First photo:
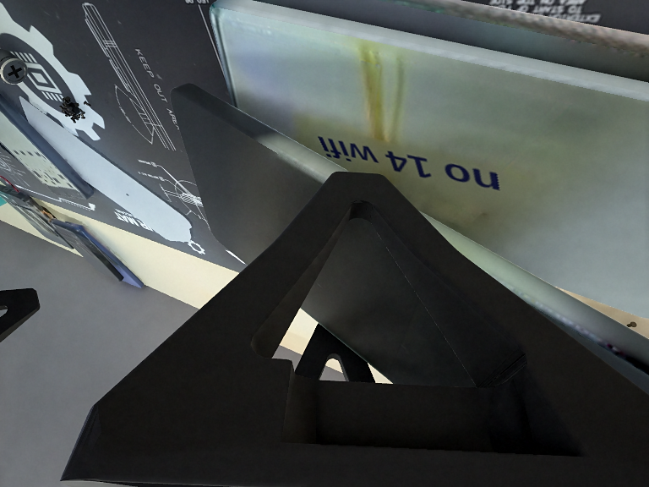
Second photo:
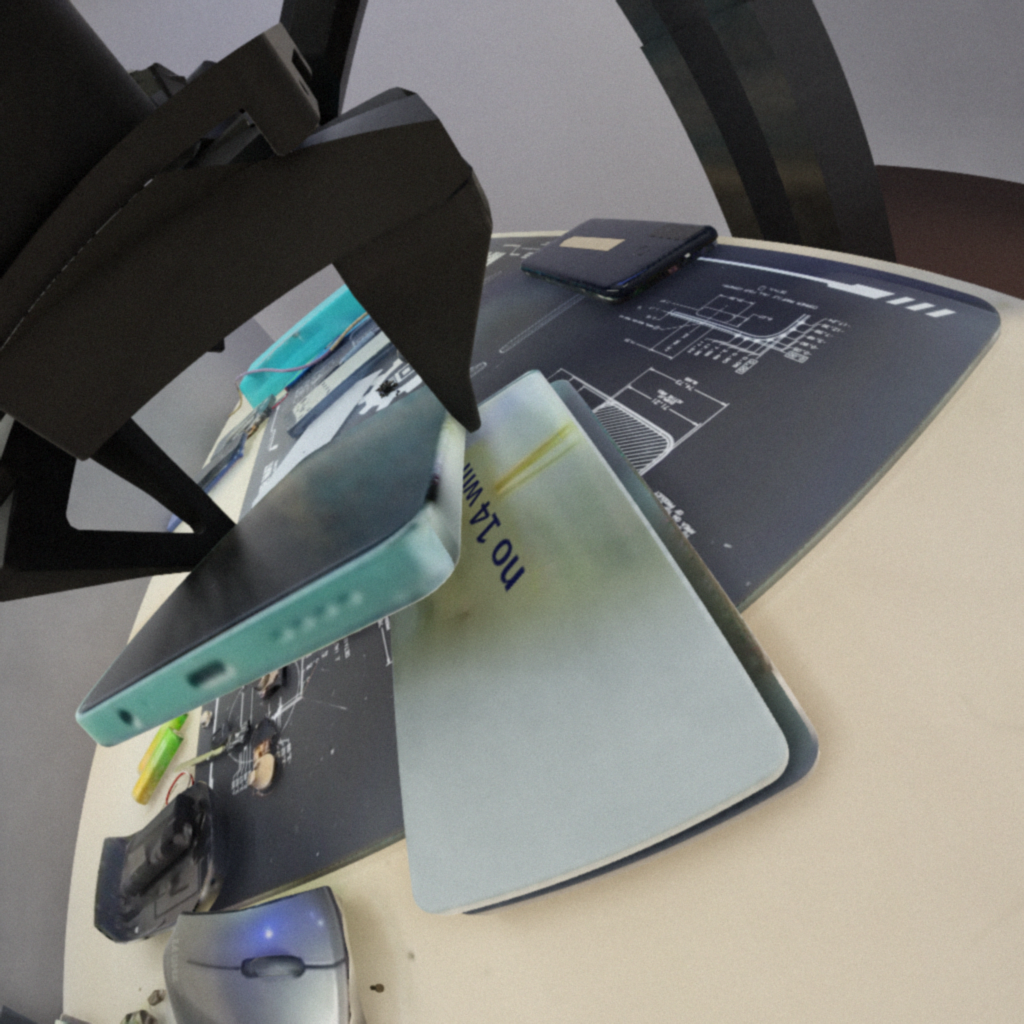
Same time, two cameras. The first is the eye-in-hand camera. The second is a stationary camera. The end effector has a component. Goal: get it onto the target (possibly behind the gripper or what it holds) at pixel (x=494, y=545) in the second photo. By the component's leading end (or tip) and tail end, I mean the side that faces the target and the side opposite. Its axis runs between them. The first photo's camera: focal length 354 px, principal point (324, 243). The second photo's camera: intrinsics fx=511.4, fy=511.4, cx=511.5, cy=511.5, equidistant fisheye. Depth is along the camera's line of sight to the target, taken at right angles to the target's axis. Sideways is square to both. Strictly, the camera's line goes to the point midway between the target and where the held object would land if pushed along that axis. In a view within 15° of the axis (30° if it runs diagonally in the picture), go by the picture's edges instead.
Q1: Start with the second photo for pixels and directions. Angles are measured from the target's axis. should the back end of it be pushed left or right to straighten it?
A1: left
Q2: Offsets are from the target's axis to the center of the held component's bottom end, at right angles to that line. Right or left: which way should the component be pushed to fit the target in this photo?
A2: It should be pushed to the right.
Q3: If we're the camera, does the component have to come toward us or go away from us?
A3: toward us
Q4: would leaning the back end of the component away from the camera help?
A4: no
